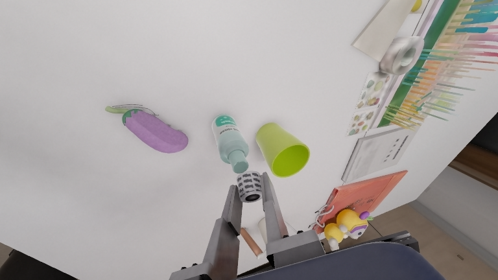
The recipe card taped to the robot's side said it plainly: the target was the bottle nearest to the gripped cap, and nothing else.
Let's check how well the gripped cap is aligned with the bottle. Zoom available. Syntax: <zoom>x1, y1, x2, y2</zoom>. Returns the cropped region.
<zoom>190, 120, 290, 220</zoom>
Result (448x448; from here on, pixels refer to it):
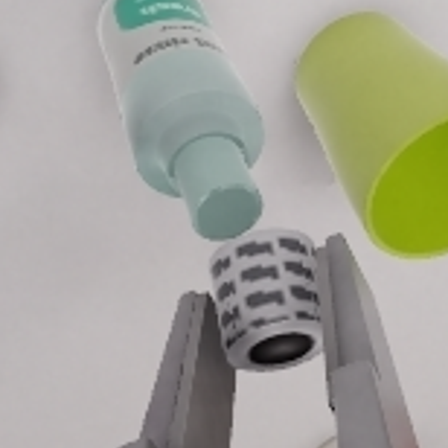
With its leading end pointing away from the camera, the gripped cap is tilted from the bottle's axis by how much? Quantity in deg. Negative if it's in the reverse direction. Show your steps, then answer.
If it were straight, the gripped cap would be seen about 50° from end-on
It's seen about 59° from end-on
Its back end leans 59 - 50 = 9° away from the camera, so its leading end points toward the camera
=> -9
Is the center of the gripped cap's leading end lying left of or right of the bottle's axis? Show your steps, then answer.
Leading end at [262, 260], bottle at [227, 213]
Gap along the axis ≈ 17.7 mm
Pushed straight on, it lands at [242, 212]
Its miss has a component of 13.3 px right
Scale that way ≈ 3.75 px/mm
Offset = 13.3 / 3.75 = 3.5 mm
=> right
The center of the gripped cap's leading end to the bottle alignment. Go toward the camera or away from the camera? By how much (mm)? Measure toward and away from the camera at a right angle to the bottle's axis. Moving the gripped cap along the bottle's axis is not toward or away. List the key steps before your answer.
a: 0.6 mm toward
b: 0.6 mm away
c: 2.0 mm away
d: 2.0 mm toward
Leading end at [262, 260], bottle at [227, 213]
Gap along the axis ≈ 17.7 mm
Pushed straight on, it lands at [242, 212]
Its miss has a component of 5.3 px away from the camera
Scale that way ≈ 2.64 px/mm
Offset = 5.3 / 2.64 = 2.0 mm
=> d
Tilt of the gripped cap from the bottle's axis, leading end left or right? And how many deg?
right, 9 degrees
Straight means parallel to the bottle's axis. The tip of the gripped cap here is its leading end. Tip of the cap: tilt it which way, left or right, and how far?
9° to the left
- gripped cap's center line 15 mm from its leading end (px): [274, 315]
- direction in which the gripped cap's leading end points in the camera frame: [-0.19, -0.70, 0.69]
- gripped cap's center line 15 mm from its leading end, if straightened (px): [281, 306]
